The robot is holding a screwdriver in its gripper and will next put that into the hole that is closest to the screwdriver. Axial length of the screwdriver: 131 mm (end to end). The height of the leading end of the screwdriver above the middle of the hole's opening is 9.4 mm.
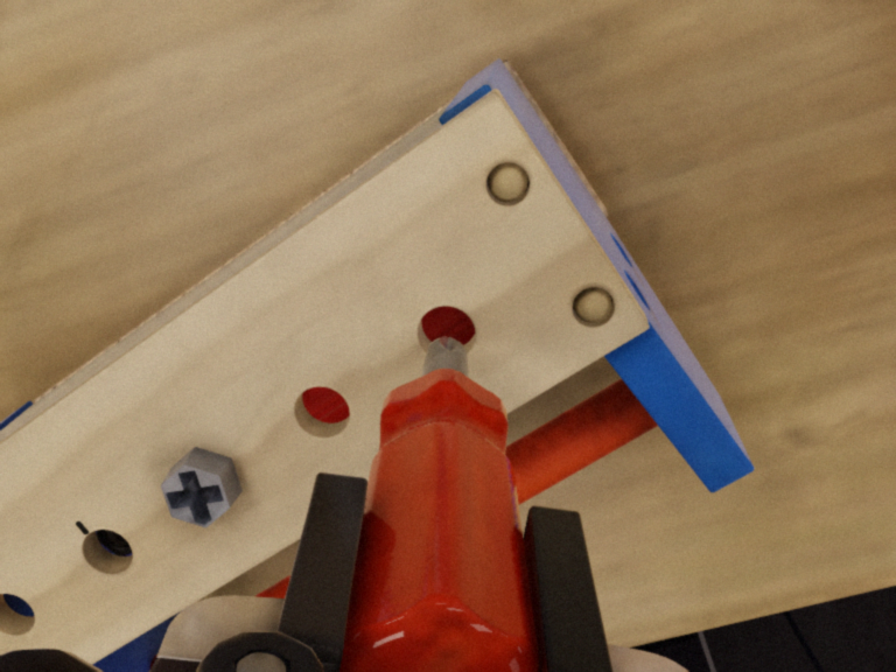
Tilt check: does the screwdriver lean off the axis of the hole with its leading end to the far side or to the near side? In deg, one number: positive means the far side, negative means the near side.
3
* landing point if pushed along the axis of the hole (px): (449, 330)
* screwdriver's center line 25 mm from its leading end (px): (445, 379)
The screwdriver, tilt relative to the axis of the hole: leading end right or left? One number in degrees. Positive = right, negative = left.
-4
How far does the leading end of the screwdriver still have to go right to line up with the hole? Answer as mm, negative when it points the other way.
-0.6
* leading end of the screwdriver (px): (446, 343)
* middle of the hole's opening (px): (446, 334)
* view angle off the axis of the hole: 20°
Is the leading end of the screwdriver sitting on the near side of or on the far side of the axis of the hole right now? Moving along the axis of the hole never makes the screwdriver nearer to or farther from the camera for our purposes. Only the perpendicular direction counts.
near side
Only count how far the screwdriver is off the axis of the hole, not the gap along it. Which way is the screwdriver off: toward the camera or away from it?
Toward the camera, 1.1 mm.
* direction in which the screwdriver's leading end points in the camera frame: [0.01, -0.30, 0.95]
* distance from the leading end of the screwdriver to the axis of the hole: 1.2 mm
